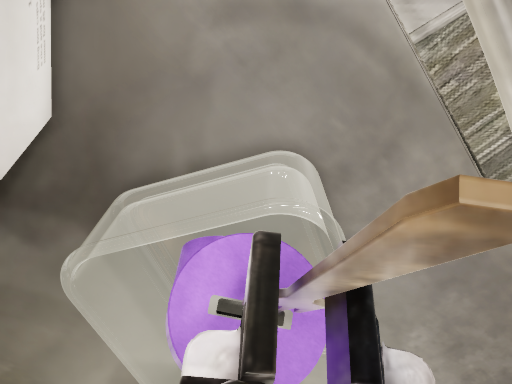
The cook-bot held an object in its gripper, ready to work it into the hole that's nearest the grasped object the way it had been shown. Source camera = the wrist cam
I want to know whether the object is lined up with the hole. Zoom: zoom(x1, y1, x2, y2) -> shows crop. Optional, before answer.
zoom(130, 144, 370, 384)
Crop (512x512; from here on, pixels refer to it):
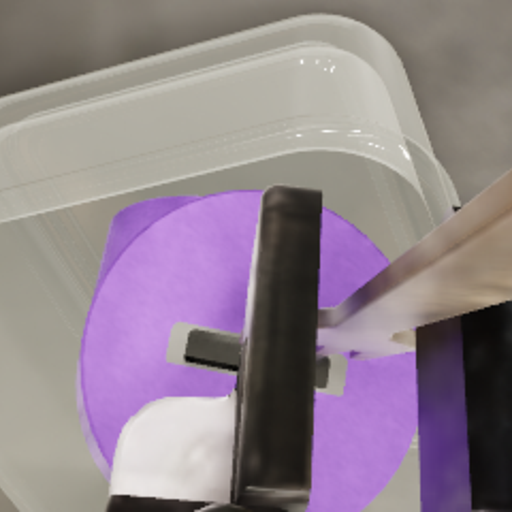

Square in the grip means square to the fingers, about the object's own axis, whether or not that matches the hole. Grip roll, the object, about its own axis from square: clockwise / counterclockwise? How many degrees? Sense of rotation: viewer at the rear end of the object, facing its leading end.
1.0° clockwise

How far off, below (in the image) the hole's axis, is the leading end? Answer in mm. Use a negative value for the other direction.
-2

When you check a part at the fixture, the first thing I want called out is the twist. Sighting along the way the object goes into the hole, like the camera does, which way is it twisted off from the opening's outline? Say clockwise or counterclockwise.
counterclockwise

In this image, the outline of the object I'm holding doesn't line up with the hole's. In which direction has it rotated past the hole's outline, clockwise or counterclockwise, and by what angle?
Counterclockwise, 3.3°.

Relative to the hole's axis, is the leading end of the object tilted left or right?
Right

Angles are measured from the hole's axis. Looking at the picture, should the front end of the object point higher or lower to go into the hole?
lower

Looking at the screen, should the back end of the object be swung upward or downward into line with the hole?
upward
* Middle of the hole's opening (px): (258, 358)
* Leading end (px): (302, 344)
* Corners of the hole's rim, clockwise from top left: (189, 327), (331, 356), (326, 389), (183, 361)
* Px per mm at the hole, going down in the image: 5.2
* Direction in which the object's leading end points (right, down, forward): [-0.10, 0.28, 0.96]

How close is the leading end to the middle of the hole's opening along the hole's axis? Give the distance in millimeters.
Can't tell exactly from nearly end-on: roughly 0 to 17 mm. A side view would help.
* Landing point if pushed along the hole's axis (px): (297, 347)
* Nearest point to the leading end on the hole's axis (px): (262, 355)
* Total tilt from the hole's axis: 6.4°
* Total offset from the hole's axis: 8 mm
